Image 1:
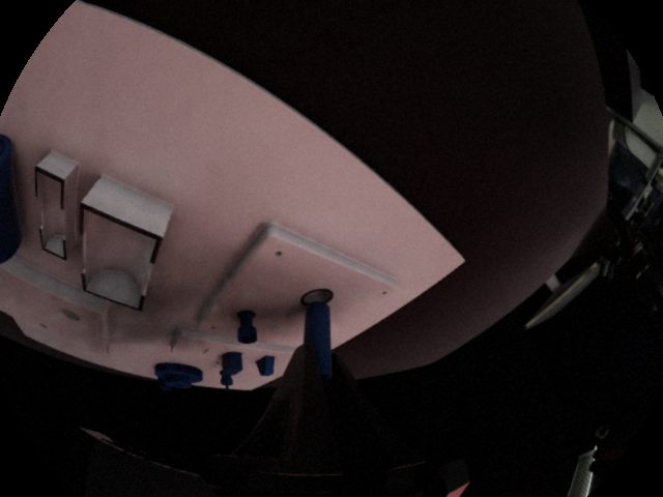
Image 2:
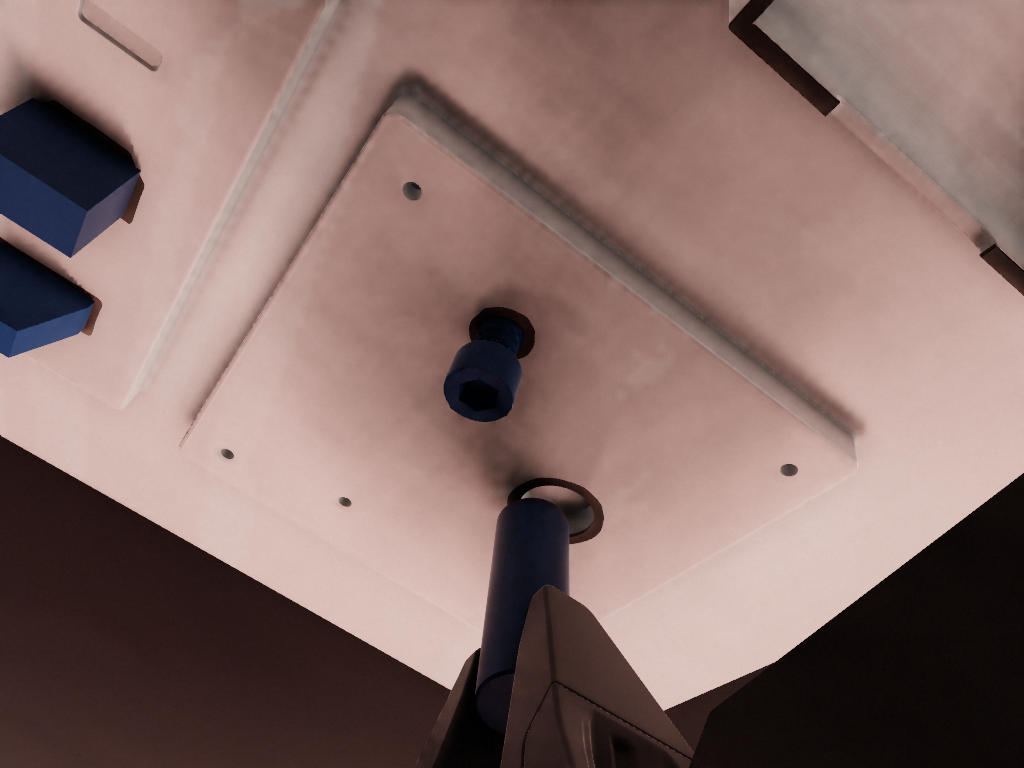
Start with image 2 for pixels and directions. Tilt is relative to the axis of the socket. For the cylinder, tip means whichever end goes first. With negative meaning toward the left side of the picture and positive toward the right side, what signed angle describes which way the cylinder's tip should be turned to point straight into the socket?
+7°

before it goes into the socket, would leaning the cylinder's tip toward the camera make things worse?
no

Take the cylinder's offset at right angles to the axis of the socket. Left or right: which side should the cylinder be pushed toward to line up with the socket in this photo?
right
